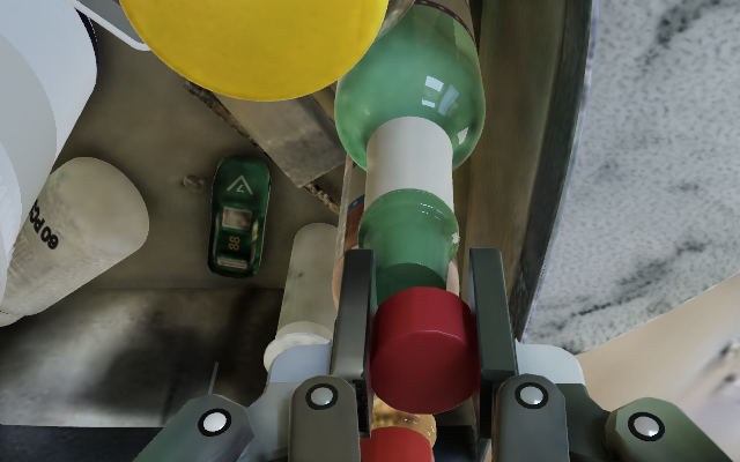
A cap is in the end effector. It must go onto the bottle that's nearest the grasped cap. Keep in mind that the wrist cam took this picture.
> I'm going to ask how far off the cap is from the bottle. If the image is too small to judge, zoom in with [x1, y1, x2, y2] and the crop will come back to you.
[340, 220, 520, 400]
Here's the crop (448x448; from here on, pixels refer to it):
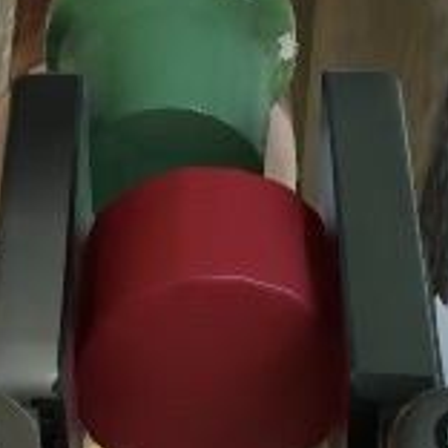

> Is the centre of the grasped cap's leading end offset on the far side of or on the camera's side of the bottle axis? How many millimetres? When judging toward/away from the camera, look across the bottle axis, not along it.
0.5 mm to the camera's side

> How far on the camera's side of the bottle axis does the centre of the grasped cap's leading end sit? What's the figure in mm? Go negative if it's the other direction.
0.5

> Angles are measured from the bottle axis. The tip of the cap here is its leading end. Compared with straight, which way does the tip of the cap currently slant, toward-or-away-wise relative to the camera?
Away from the camera

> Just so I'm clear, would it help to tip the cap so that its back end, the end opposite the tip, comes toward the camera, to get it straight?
No

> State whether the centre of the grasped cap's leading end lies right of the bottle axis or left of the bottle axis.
Right

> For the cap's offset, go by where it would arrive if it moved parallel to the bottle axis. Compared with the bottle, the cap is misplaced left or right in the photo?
Right
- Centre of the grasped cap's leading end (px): (206, 270)
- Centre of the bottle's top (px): (169, 178)
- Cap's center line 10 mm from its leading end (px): (209, 348)
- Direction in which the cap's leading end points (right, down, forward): [0.04, -0.55, 0.84]
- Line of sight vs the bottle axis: 43.2°
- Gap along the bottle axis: 12.4 mm
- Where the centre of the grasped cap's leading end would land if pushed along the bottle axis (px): (204, 174)
